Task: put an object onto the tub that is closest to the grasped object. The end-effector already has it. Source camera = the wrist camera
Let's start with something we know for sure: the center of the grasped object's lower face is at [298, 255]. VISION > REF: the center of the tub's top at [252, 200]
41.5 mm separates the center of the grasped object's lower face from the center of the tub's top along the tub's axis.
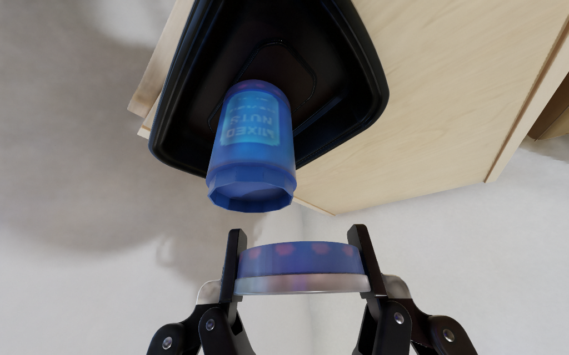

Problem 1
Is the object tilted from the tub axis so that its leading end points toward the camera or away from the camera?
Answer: Away
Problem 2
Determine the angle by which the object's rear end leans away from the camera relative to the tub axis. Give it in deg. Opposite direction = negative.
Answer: -5
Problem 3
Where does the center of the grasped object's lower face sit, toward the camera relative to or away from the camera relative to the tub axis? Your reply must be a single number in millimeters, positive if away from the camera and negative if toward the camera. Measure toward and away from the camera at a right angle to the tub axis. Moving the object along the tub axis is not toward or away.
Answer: -9.7
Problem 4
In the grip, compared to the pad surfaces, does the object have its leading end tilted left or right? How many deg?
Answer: 0°
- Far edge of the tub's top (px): [256, 213]
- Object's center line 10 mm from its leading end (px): [299, 273]
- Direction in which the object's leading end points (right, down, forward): [-0.02, -0.82, 0.57]
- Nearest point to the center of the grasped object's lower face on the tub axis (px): [248, 258]
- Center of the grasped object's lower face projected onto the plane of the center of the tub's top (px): [293, 195]
